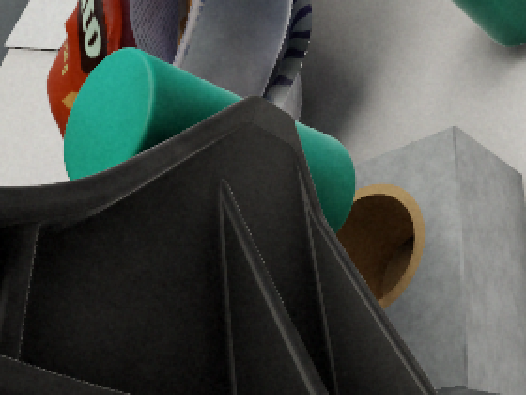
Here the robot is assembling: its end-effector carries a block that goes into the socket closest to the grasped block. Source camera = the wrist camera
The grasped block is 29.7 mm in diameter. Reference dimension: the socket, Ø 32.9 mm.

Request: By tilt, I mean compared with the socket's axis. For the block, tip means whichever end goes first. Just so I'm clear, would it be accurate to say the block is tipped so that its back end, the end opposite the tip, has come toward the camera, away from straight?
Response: Yes
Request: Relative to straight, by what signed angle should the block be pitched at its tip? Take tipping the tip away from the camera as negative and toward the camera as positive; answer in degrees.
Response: +7.6°
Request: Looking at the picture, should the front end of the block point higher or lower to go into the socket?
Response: lower
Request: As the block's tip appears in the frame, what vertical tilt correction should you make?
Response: Tip tilted down
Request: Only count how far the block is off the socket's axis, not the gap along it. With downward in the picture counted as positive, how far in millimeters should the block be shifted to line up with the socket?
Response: +7.1 mm
